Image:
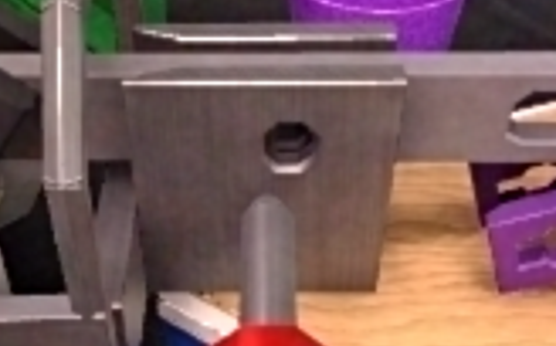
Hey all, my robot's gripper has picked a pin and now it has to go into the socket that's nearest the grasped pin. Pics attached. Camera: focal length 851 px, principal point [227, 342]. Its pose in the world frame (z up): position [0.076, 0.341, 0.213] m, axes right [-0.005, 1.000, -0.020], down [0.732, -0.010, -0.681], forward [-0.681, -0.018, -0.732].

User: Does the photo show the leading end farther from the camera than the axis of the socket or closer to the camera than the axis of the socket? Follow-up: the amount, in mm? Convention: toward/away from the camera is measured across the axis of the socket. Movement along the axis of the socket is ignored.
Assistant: 7.4 mm closer

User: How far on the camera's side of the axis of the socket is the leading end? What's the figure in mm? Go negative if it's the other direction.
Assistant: 7.4

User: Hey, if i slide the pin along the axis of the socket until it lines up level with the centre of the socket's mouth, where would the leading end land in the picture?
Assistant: [267, 113]

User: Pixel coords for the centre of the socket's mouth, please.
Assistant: [290, 147]

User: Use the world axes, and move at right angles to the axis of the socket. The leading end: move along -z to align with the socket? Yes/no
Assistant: yes

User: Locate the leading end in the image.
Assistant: [267, 204]

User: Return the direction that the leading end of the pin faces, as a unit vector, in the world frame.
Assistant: [-1.00, 0.02, 0.02]

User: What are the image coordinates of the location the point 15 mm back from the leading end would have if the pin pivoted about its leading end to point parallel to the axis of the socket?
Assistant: [267, 268]

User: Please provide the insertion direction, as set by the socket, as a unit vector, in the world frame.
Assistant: [-1.00, 0.02, 0.01]

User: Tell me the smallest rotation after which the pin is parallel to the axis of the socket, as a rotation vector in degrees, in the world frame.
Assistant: [0, -1, 0]

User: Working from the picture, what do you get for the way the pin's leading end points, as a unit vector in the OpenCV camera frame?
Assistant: [0.03, -0.74, 0.67]

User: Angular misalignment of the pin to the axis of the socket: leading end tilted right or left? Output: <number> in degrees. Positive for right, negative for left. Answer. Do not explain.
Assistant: 0

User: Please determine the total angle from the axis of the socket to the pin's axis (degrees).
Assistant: 1

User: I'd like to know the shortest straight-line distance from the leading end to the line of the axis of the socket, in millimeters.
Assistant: 8.4
